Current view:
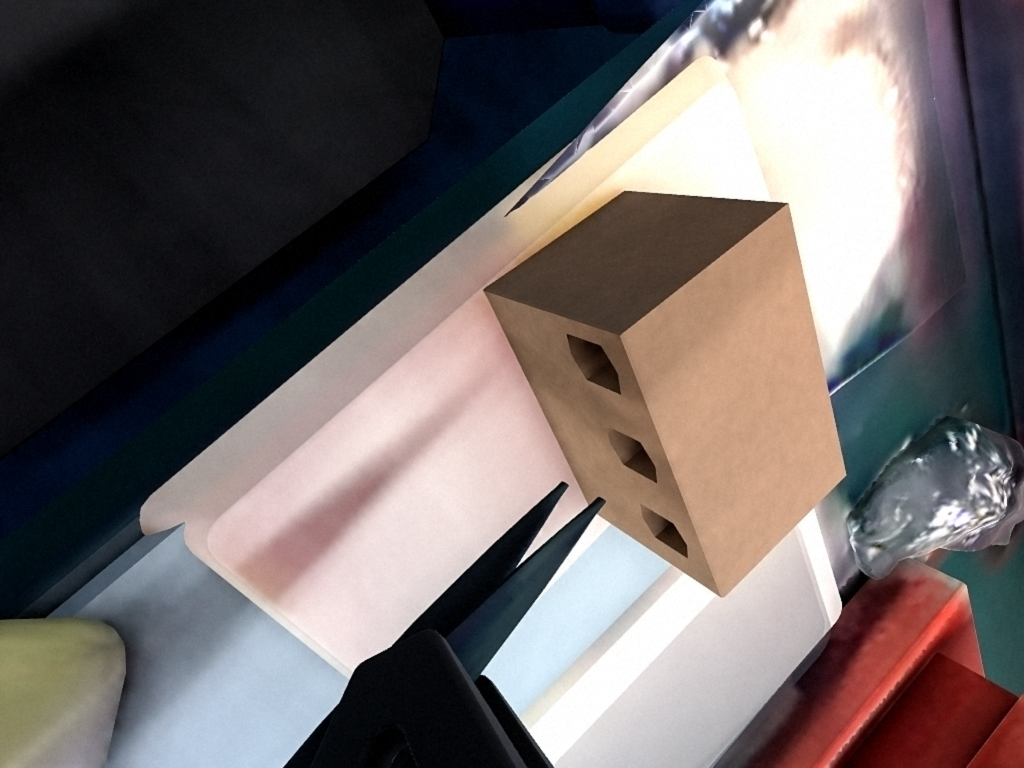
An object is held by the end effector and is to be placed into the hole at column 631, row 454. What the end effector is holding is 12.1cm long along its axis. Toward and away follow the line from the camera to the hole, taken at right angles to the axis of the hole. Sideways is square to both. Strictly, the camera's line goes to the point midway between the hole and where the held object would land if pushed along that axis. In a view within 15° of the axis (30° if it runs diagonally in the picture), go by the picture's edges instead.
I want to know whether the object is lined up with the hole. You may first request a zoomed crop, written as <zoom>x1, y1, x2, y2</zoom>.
<zoom>380, 340, 750, 710</zoom>
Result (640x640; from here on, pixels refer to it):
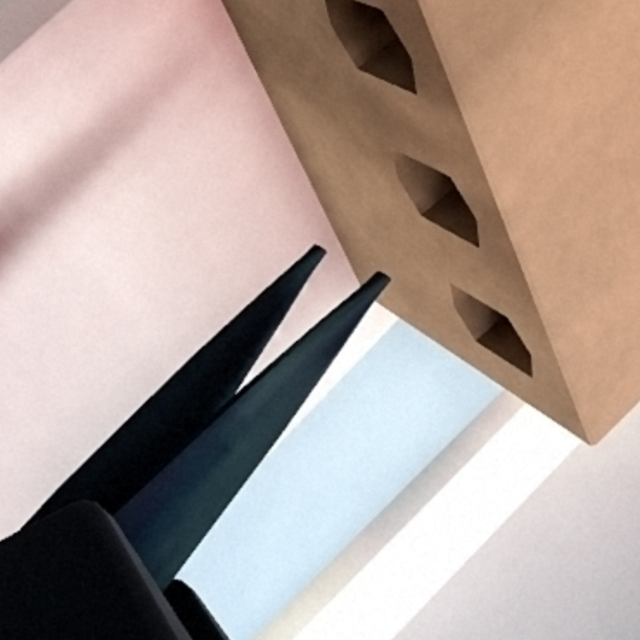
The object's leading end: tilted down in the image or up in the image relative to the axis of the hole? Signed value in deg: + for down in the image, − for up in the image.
-8
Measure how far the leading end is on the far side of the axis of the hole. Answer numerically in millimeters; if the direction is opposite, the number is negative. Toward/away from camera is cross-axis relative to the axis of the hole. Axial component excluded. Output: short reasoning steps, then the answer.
Leading end at (352, 259), hole at (435, 197)
Gap along the axis ≈ 14.8 mm
Pushed straight in, it lands at (454, 172)
Its miss has a component of 31.0 px toward the camera
Scale that way ≈ 3.44 px/mm
Offset = 31.0 / 3.44 = 9.0 mm
Answer: -9.0
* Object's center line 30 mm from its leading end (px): (152, 491)
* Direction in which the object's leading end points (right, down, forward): [0.66, -0.68, 0.32]
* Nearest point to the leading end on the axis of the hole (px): (339, 280)
